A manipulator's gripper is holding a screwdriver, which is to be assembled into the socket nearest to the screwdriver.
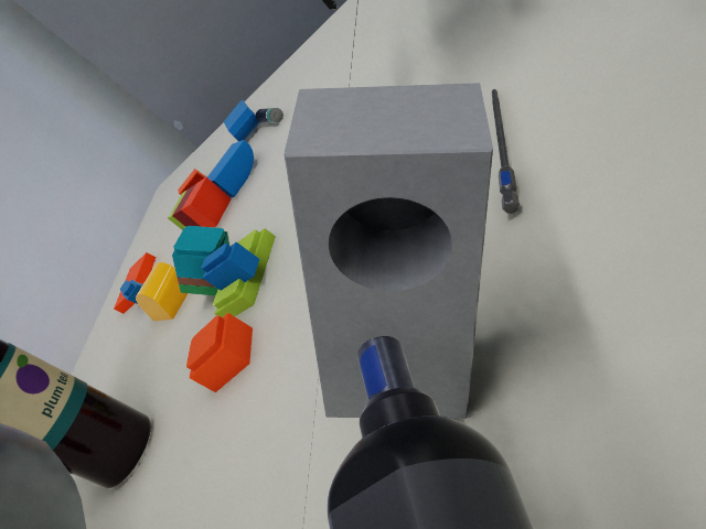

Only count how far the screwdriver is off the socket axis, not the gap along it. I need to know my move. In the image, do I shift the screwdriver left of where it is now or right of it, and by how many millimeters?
Right of it, 2.1 mm
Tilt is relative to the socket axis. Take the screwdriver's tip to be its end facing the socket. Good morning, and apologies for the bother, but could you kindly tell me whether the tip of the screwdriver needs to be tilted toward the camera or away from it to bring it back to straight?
Away
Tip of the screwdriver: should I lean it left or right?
Right.
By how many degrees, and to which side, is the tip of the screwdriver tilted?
14.5° to the left
